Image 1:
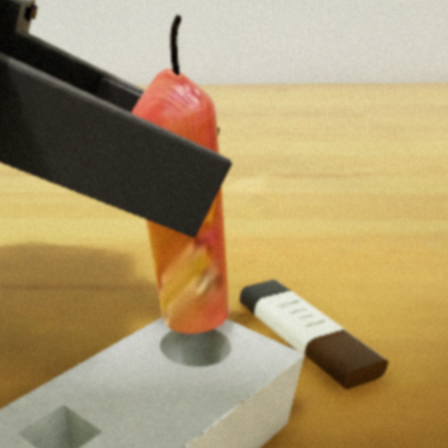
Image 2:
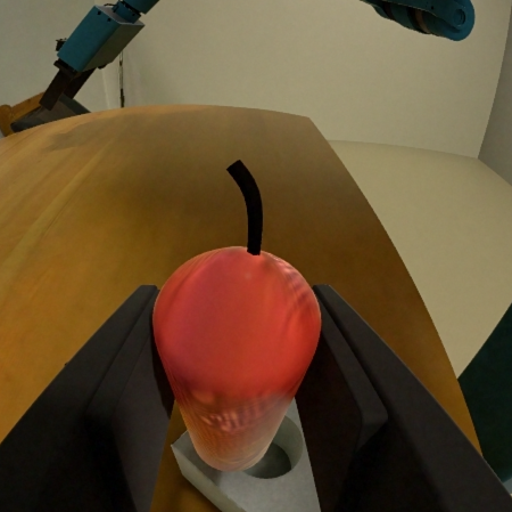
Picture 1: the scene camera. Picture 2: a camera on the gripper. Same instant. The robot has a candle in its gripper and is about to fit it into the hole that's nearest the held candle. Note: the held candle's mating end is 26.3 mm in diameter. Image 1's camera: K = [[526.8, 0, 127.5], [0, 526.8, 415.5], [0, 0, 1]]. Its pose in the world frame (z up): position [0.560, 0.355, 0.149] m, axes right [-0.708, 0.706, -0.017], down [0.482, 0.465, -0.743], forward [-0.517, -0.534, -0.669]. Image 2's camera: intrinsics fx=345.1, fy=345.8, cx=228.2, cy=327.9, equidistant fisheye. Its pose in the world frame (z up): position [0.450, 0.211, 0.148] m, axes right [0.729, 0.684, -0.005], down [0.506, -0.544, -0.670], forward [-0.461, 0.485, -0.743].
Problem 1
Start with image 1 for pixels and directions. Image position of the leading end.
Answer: [196, 314]
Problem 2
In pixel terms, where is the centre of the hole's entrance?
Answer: [195, 345]
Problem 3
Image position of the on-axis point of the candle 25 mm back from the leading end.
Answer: [189, 254]
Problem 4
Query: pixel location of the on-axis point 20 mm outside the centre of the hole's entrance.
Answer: [199, 298]
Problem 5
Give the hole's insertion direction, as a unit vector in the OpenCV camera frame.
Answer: [0.02, 0.74, 0.67]
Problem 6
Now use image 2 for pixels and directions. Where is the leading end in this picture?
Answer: [231, 434]
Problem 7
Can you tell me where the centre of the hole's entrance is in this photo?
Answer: [265, 442]
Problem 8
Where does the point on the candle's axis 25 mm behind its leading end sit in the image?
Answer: [231, 410]
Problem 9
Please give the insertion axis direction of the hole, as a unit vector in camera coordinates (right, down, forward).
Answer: [0.01, 0.67, 0.74]
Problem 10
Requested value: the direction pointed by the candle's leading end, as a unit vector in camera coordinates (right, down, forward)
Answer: [0.00, 0.54, 0.84]
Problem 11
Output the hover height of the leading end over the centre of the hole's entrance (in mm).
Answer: 6.1
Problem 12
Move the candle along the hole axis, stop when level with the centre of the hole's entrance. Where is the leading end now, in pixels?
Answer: [231, 441]
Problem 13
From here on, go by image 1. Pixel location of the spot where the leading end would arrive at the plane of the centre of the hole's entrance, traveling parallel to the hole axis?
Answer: [195, 328]
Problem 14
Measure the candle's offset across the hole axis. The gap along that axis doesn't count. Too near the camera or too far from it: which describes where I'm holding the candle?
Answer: Too far from it.
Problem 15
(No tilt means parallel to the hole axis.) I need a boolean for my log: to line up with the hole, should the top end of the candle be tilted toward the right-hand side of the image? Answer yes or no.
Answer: yes
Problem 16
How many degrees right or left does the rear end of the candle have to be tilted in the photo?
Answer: 9° right.
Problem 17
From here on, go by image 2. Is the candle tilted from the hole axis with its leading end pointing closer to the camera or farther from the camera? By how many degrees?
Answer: 9° farther
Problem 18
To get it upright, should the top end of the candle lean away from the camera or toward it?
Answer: away
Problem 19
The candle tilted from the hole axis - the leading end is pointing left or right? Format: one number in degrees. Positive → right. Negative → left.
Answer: -1
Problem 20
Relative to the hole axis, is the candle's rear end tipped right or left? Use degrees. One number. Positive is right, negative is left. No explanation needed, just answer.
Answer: 1
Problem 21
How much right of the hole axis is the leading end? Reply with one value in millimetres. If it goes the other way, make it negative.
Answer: -11.9
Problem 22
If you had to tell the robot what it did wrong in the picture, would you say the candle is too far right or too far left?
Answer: I'd say it's too far left.
